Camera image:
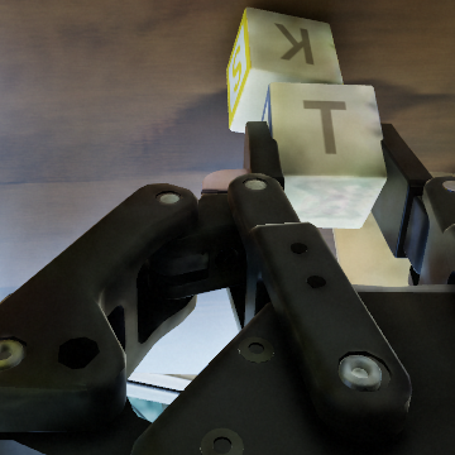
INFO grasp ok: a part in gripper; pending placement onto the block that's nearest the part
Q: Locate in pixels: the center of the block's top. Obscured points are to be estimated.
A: [284, 109]

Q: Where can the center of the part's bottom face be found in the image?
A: [311, 114]

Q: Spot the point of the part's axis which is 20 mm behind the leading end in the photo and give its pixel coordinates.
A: [318, 171]

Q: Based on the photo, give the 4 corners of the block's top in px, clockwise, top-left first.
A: [250, 67], [346, 83], [313, 145], [227, 133]

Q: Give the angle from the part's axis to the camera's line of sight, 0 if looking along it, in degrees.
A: 54

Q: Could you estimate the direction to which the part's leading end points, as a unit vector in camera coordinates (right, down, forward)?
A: [-0.01, -0.81, 0.58]

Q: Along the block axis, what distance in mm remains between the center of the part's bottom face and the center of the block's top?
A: 5.2 mm

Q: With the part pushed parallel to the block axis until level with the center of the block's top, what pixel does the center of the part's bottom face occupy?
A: [309, 101]

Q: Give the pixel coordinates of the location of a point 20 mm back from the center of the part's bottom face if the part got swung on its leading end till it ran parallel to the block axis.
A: [319, 166]

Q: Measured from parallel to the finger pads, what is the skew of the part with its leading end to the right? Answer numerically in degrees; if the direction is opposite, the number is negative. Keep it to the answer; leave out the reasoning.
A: 0

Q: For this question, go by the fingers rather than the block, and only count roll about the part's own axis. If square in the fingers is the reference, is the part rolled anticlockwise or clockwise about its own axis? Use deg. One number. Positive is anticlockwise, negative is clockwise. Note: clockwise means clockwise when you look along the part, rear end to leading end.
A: -1

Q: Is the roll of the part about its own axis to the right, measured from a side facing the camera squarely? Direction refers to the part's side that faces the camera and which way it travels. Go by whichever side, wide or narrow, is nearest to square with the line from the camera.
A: Yes

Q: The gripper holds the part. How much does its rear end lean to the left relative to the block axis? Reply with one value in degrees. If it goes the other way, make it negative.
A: 1

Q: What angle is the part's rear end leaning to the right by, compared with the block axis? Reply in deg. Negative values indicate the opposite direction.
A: -1

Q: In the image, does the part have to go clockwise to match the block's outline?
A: Yes.

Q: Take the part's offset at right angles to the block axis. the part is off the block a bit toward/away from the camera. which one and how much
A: toward, 2.0 mm

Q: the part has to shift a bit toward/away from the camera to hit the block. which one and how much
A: away, 2.0 mm

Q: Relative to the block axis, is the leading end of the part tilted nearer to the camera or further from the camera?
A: Nearer

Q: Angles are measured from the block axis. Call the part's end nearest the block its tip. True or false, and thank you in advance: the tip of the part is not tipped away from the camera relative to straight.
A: True
